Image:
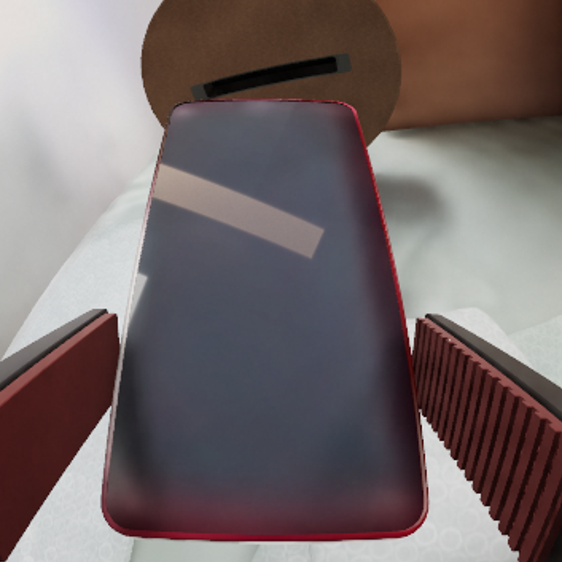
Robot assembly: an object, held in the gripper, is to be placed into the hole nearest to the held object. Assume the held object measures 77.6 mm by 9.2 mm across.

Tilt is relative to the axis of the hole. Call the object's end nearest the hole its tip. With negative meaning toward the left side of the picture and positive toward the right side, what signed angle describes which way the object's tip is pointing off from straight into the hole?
-6°

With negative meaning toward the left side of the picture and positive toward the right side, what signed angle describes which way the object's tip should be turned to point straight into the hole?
+6°

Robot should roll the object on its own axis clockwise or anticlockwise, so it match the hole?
anticlockwise

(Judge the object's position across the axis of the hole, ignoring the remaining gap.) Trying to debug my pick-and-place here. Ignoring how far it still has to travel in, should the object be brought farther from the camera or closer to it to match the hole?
Farther

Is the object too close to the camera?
Yes.

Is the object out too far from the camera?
No

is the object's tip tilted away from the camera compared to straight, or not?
no

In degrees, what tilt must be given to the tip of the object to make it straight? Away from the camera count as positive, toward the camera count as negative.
+7°
